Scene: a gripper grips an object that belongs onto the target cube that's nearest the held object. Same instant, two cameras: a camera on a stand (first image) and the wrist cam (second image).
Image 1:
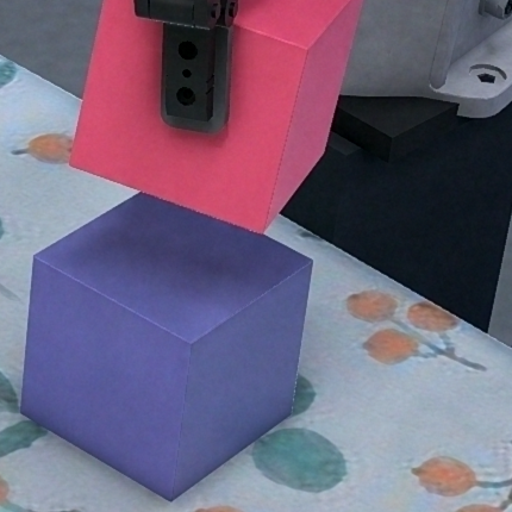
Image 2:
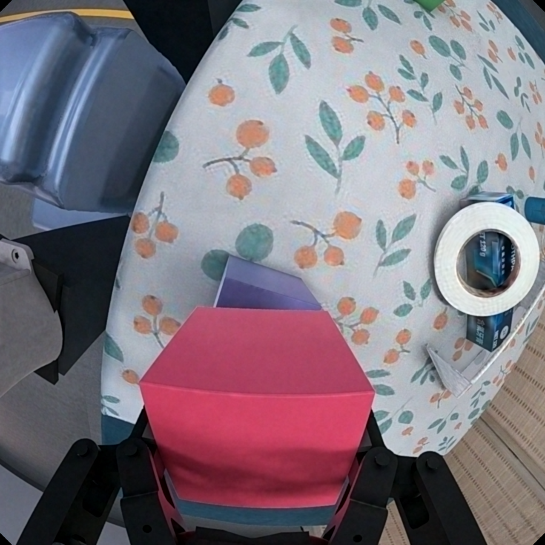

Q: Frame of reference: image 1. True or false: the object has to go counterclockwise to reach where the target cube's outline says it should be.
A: False.
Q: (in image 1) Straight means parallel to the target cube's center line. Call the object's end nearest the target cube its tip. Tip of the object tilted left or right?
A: Left
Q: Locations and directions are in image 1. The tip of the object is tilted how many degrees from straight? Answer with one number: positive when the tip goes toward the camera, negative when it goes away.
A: +5°
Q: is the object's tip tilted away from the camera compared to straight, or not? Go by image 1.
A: no
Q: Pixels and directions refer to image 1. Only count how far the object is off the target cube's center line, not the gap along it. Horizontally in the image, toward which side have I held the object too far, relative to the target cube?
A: The right.
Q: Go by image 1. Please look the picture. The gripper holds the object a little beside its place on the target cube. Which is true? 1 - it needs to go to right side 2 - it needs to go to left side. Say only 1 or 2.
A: 2
